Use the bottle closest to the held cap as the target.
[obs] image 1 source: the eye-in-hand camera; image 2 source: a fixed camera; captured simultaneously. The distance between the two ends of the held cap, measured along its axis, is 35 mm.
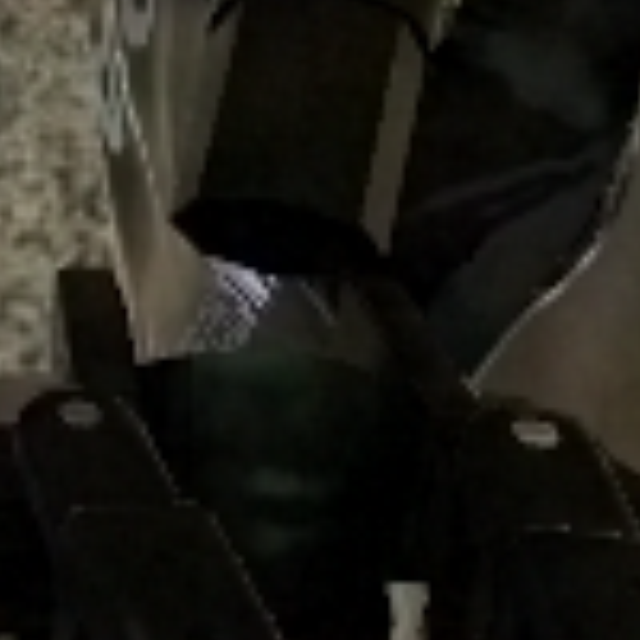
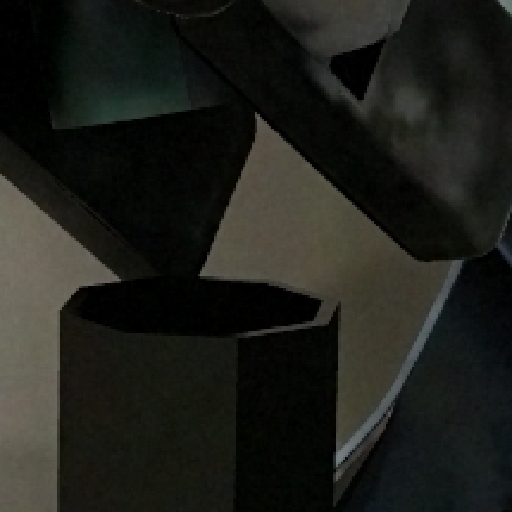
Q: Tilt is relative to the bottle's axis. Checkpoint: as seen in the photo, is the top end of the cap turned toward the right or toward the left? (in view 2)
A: left
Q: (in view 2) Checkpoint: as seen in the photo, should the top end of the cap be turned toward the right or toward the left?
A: right
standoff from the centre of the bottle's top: 18.1 mm
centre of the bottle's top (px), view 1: (273, 238)
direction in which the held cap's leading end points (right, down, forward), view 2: [0.18, 0.97, 0.14]
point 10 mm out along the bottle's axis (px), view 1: (256, 316)
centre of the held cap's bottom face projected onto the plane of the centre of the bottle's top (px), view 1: (272, 249)
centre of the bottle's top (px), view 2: (201, 305)
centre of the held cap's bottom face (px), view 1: (240, 389)
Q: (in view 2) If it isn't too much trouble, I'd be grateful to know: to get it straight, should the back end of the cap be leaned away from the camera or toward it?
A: Toward
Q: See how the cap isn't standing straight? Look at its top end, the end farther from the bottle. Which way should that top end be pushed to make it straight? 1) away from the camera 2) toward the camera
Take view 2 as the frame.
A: 2
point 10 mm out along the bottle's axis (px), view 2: (203, 194)
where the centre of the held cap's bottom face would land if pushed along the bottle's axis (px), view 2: (220, 298)
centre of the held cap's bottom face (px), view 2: (224, 97)
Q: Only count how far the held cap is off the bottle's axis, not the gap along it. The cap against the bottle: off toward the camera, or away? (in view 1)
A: away
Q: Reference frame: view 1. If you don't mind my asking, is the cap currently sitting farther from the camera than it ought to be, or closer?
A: farther
